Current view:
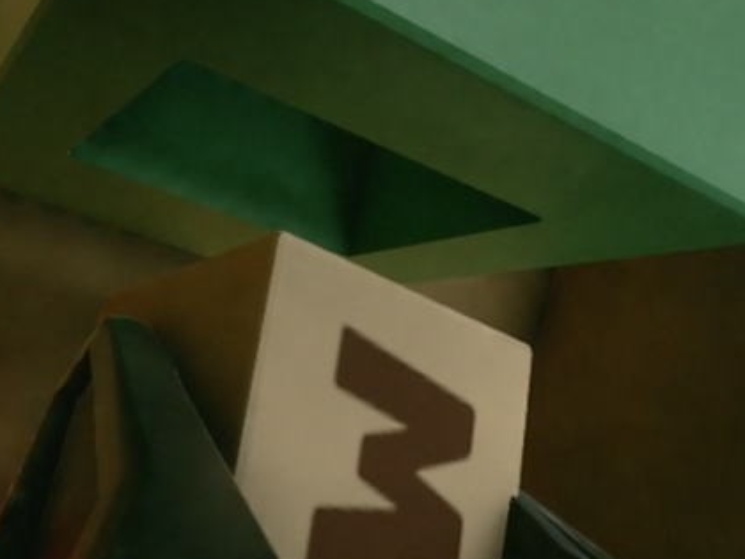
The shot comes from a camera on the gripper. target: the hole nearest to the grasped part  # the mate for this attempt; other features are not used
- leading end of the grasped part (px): (312, 319)
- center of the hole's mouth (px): (287, 184)
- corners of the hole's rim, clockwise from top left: (65, 154), (182, 56), (548, 220), (347, 257)
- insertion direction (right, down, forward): [0.22, -0.97, 0.12]
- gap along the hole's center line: 12.5 mm
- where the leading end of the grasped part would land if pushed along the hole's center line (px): (340, 197)
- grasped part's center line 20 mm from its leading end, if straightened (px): (264, 523)
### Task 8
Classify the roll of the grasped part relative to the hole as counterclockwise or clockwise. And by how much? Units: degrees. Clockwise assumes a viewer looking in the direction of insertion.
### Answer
clockwise, 8 deg
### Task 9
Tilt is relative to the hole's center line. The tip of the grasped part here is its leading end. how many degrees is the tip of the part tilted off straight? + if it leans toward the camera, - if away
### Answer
-9°
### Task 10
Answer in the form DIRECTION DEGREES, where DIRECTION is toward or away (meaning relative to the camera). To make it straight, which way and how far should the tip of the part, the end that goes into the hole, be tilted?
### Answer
toward 9
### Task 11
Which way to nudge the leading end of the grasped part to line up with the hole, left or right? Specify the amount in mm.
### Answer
left, 5.3 mm
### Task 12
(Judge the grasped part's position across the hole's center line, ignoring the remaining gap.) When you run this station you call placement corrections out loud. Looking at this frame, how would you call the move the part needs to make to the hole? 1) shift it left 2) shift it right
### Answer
1
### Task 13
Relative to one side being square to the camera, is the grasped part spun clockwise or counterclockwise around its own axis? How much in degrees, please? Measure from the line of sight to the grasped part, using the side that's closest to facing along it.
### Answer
clockwise, 35 deg
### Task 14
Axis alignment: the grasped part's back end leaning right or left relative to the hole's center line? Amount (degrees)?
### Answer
right, 3 deg
